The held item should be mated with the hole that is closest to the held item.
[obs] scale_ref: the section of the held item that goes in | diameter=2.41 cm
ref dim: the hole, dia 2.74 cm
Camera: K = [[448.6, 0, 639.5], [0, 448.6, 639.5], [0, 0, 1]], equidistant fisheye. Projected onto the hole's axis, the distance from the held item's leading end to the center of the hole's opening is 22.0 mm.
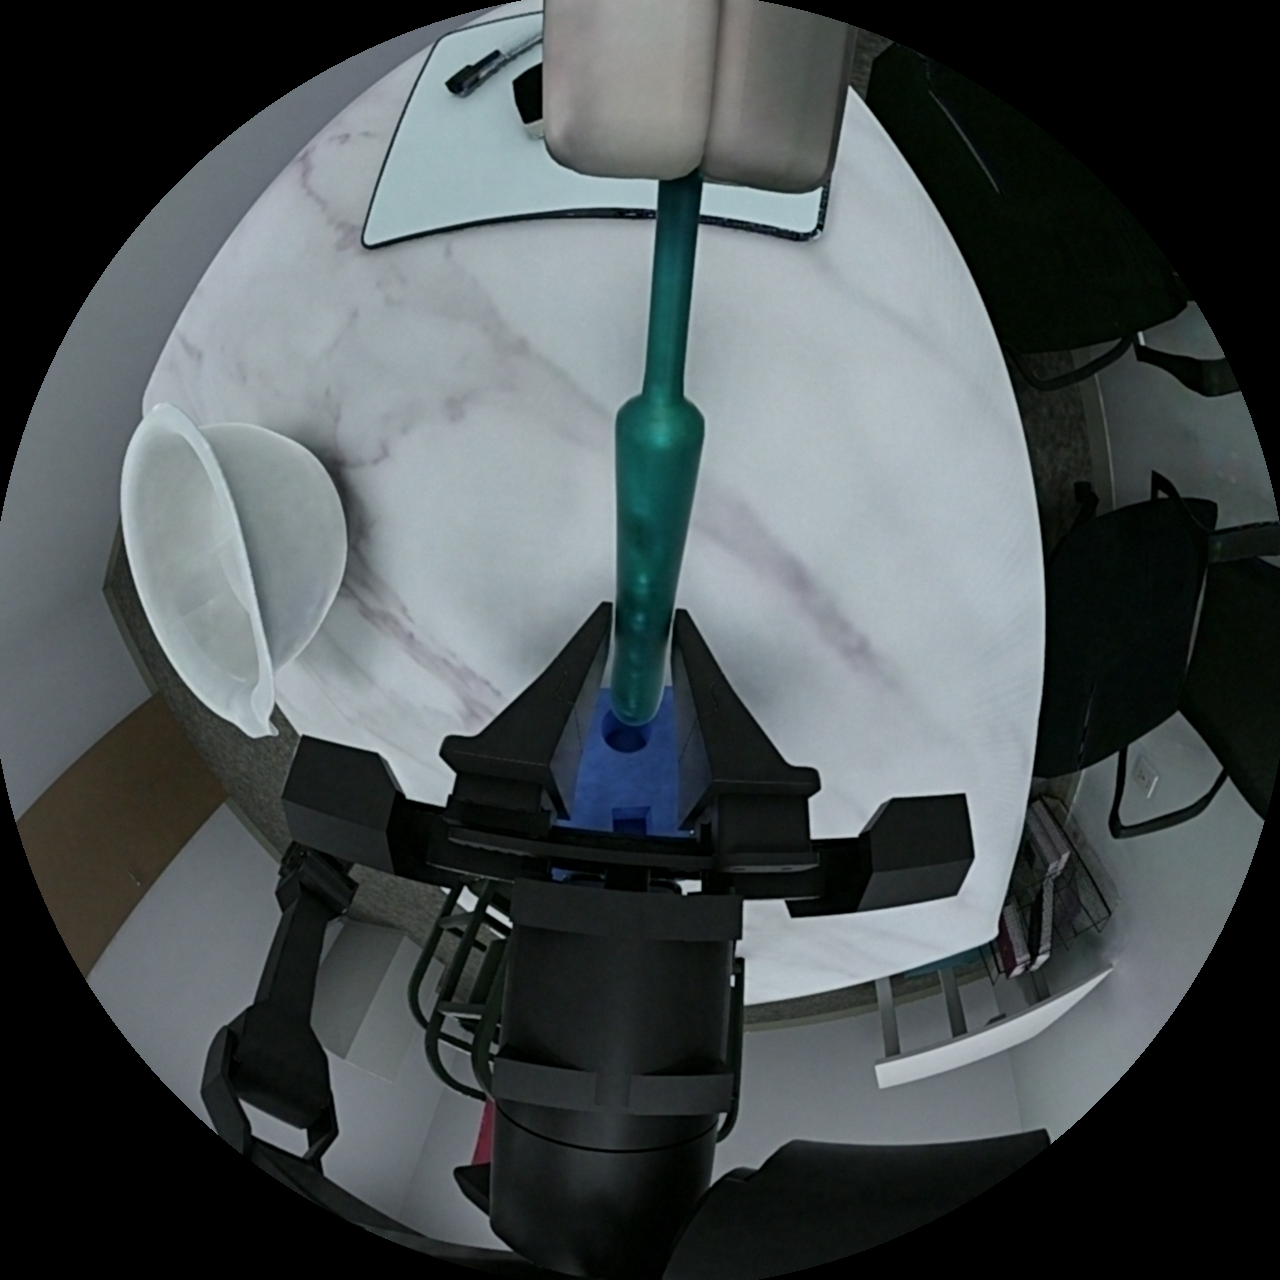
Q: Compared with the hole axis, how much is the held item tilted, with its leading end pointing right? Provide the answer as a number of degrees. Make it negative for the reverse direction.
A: +1

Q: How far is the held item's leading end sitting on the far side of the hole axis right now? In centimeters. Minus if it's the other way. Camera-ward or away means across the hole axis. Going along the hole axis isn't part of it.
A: +0.35

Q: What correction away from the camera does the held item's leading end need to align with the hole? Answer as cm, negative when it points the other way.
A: -0.35

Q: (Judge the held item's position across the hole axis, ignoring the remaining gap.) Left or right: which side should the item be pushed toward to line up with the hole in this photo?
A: left

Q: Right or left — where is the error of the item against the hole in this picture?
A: Right
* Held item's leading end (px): (634, 705)
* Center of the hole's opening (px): (626, 728)
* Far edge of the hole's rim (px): (629, 704)
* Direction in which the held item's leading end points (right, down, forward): [-0.05, 0.54, 0.84]
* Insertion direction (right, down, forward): [-0.06, 0.54, 0.84]
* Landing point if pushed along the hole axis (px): (632, 722)
